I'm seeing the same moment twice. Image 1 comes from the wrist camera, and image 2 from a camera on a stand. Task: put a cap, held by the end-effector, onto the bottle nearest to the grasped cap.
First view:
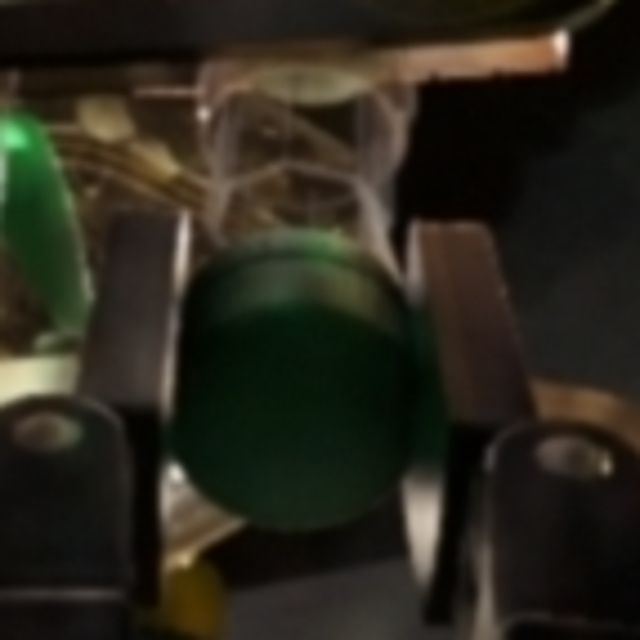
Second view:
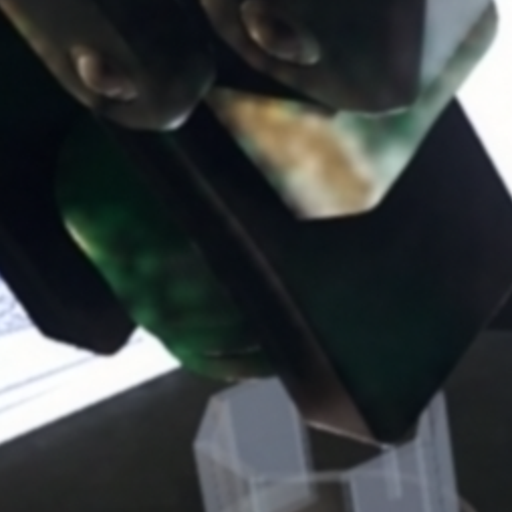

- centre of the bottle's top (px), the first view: x=295, y=224
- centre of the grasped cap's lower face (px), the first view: x=292, y=336
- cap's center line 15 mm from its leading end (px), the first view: x=293, y=413
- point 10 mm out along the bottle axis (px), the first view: x=291, y=296
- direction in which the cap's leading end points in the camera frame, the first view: [0.06, -0.51, 0.86]
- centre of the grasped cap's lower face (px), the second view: x=290, y=258
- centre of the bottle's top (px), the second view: x=319, y=418
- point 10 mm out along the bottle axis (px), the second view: x=302, y=315
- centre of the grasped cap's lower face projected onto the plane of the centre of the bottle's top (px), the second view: x=316, y=417
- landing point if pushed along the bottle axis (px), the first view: x=298, y=225
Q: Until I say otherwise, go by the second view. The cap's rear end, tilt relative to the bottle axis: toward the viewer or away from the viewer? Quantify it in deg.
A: toward, 17.3 degrees
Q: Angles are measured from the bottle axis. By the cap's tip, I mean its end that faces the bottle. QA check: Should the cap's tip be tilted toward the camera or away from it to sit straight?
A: The tip should be tilted 17.3° toward the camera.
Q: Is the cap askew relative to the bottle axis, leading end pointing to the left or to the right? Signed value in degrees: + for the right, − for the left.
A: 18.8
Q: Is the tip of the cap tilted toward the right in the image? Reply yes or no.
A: yes
